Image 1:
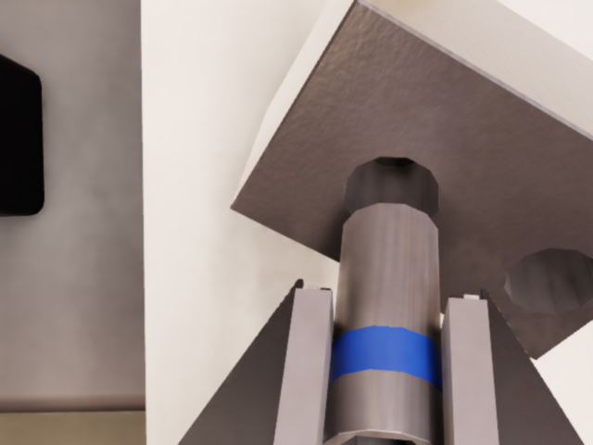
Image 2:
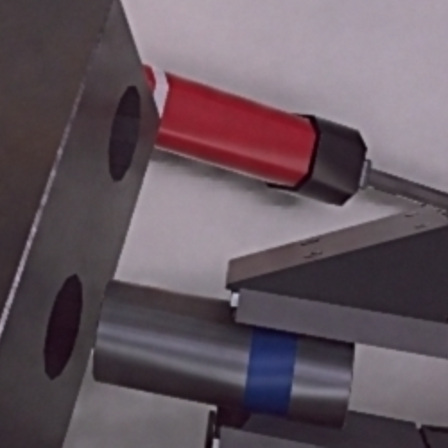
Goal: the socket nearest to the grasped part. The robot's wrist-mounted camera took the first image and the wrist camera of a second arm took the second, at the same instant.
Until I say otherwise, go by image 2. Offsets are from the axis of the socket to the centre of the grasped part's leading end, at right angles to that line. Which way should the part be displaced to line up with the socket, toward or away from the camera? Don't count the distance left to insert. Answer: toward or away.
toward
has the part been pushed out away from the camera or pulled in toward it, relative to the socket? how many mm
pushed out away from the camera, 4.5 mm
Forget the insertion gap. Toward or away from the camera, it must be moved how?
Toward the camera
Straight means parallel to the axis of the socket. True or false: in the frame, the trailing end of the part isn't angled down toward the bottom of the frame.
True
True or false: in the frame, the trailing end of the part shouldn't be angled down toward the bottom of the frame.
False
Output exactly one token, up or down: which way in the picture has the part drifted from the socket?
up
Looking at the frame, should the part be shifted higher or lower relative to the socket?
Lower
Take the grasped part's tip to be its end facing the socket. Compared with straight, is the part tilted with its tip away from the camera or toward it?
It's tilted with its tip toward the camera.
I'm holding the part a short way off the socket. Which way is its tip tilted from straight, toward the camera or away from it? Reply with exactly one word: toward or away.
toward
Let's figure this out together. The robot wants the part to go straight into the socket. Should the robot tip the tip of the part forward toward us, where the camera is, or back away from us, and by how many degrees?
Back away from us, 9.2 degrees.
